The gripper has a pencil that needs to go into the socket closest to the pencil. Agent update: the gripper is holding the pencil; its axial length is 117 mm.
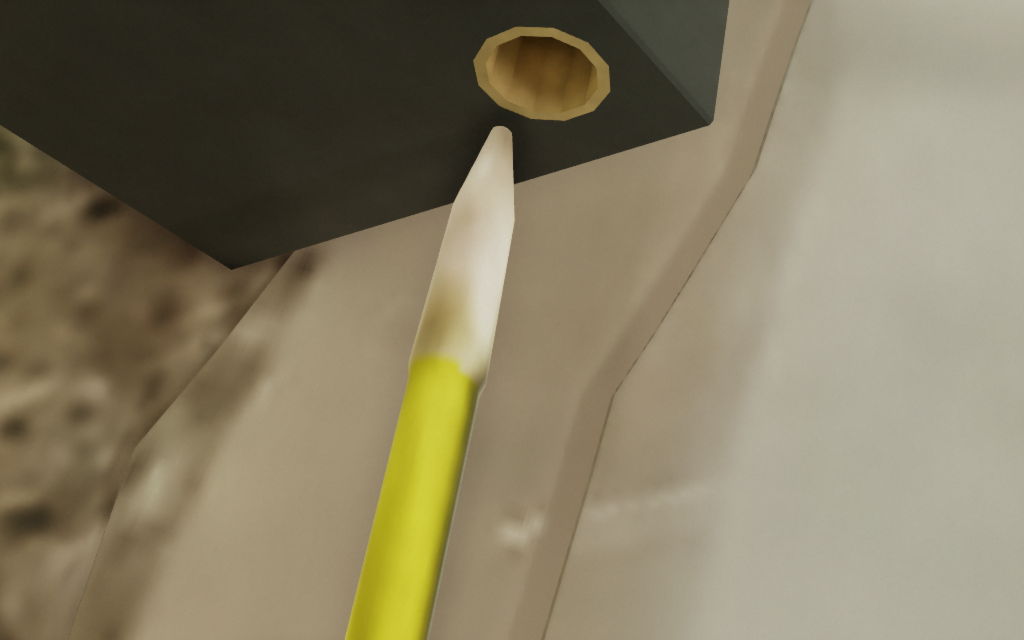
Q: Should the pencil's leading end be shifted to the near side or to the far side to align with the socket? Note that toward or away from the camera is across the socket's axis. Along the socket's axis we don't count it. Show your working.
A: Leading end at x=501, y=132, socket at x=541, y=76
Gap along the axis ≈ 0.8 mm
Pushed straight in, it lands at x=503, y=125
Its miss has a component of 56.8 px to the far side
Scale that way ≈ 7.26 px/mm
Offset = 56.8 / 7.26 = 7.8 mm
Answer: near side

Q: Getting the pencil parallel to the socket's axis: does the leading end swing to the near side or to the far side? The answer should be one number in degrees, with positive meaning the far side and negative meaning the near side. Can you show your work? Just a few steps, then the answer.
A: If it were straight, the pencil would be seen about 54° from end-on
It's seen about 55° from end-on
Its rear end leans 55 - 54 = 1° to the far side, so its leading end points to the near side
Answer: +1
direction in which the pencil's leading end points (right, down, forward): [0.18, -0.88, 0.44]
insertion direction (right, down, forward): [0.18, -0.88, 0.45]
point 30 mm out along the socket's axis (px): x=467, y=409
